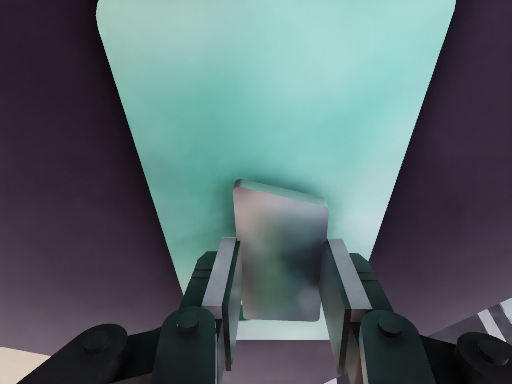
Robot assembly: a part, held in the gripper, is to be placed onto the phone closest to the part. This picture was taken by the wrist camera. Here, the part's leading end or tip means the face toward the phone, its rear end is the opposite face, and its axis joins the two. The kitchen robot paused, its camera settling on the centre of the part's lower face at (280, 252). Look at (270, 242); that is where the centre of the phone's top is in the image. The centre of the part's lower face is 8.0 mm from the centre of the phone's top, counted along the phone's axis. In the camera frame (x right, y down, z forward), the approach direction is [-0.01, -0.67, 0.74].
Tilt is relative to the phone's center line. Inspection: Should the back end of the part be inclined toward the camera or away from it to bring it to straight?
The back end should be inclined 13.6° away from the camera.
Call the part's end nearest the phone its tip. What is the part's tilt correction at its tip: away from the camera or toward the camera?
The tip needs 13.6° toward the camera.
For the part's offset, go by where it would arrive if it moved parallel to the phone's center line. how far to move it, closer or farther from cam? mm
farther, 3.9 mm
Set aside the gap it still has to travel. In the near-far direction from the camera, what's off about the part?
It's too near the camera.
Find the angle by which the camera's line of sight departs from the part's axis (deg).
38.9
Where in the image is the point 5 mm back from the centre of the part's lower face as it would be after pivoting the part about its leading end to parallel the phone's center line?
(281, 263)
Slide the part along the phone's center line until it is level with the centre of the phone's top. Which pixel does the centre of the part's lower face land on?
(279, 235)
